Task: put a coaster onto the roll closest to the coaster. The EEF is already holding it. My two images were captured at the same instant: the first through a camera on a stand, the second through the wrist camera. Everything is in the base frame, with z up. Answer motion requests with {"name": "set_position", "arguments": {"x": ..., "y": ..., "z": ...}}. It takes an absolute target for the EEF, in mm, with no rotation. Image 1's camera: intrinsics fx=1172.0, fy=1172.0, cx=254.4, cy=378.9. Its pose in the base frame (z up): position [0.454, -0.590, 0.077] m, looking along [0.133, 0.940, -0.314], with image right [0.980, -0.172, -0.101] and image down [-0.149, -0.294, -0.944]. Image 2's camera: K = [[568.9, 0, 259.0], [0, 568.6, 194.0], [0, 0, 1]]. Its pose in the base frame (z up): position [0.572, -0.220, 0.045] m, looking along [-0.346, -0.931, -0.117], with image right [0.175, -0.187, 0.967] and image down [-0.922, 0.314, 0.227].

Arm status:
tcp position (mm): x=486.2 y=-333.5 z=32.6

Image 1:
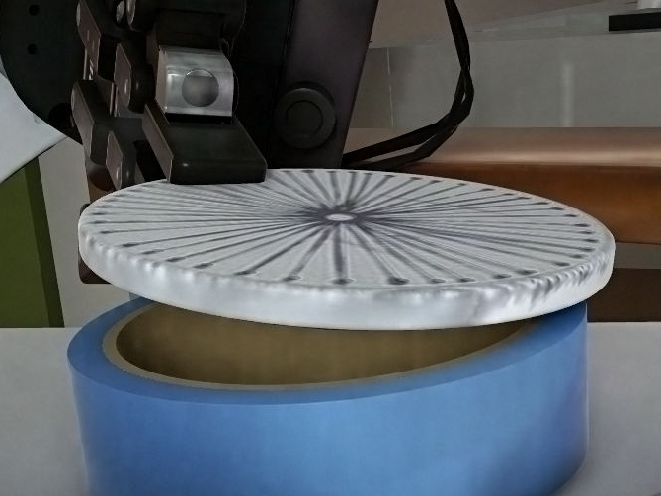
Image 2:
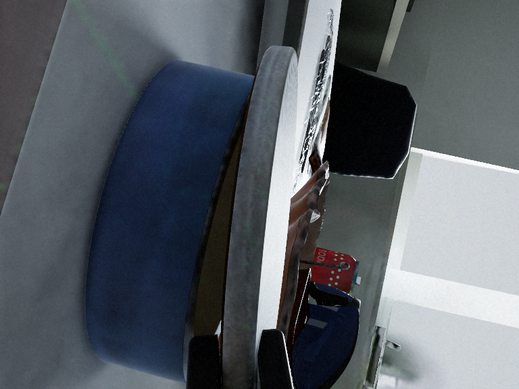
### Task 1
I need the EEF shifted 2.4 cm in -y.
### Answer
{"name": "set_position", "arguments": {"x": 486.2, "y": -357.5, "z": 32.6}}
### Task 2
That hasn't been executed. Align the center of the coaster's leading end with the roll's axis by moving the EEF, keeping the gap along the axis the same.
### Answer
{"name": "set_position", "arguments": {"x": 478.3, "y": -347.7, "z": 32.6}}
